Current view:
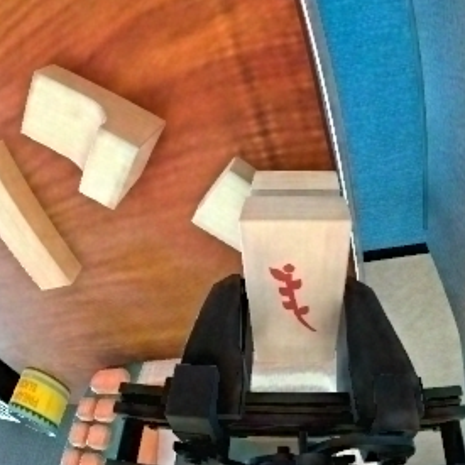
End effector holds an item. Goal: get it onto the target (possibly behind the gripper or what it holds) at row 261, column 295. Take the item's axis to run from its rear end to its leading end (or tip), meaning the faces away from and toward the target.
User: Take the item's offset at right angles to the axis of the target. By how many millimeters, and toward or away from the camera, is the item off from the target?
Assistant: 4 mm toward the camera.

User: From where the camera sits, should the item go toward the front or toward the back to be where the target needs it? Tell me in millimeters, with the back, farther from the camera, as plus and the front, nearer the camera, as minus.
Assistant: +4 mm

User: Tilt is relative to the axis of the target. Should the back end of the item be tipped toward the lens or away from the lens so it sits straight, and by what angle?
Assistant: Away from the lens, 4°

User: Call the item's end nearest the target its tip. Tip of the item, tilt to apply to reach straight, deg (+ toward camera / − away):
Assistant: 4°
